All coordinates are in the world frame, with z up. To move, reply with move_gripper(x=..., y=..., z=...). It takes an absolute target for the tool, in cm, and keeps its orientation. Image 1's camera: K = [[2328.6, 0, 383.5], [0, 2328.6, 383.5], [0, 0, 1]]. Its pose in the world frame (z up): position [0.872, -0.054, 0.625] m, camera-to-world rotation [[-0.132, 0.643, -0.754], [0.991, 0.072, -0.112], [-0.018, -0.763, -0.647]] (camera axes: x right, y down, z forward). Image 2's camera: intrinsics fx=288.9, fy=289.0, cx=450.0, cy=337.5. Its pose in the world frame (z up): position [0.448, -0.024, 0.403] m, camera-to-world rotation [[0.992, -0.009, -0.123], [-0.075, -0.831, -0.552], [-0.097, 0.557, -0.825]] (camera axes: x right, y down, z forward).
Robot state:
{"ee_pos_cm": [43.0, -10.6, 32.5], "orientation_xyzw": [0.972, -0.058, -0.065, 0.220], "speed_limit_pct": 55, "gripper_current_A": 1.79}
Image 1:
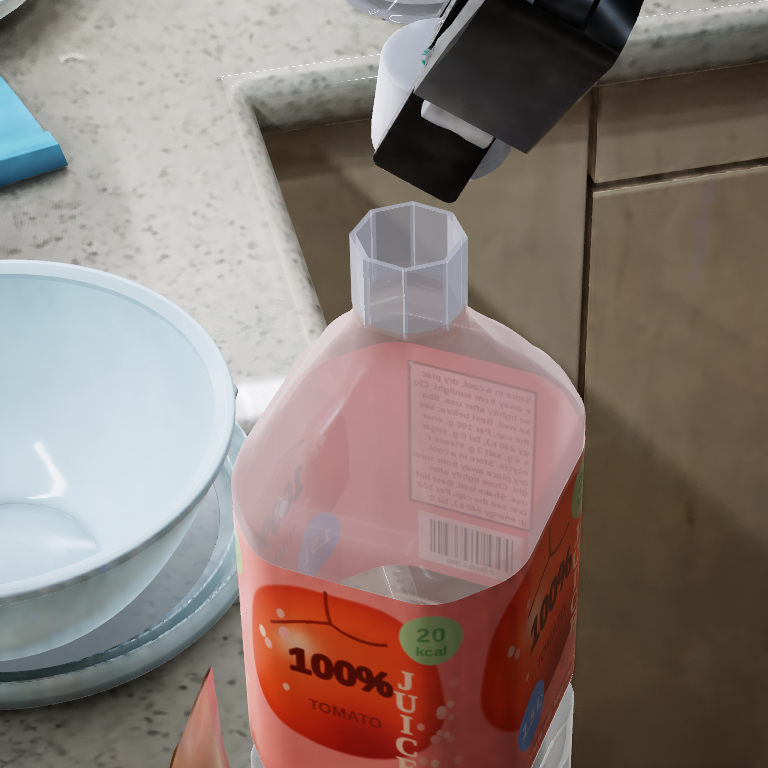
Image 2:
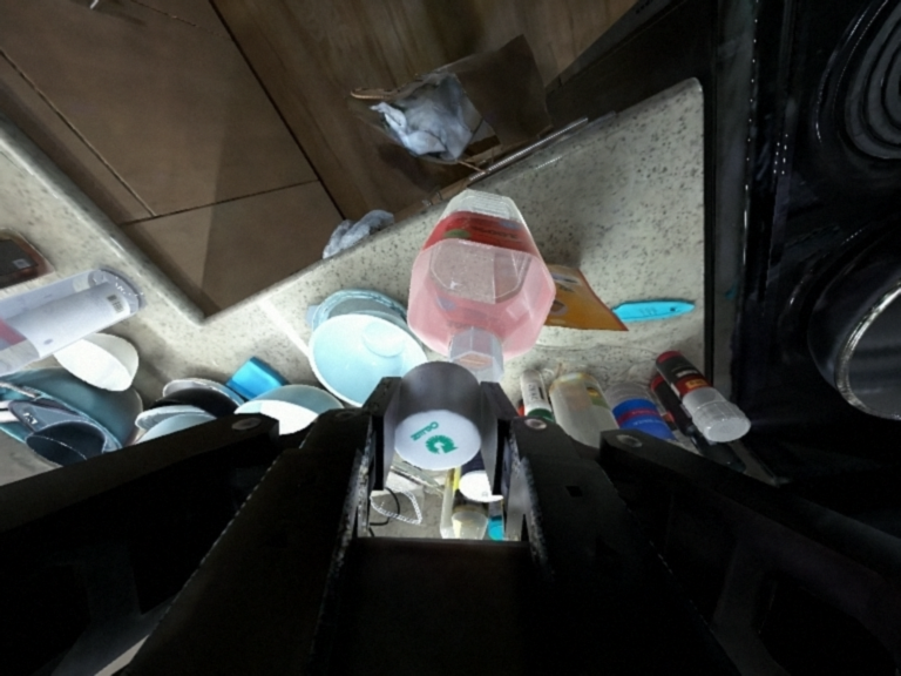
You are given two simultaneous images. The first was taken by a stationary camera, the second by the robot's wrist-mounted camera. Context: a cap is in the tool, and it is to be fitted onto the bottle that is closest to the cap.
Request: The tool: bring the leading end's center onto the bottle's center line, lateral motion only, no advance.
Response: move_gripper(x=44.3, y=-11.2, z=32.5)

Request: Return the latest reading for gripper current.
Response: 1.79 A
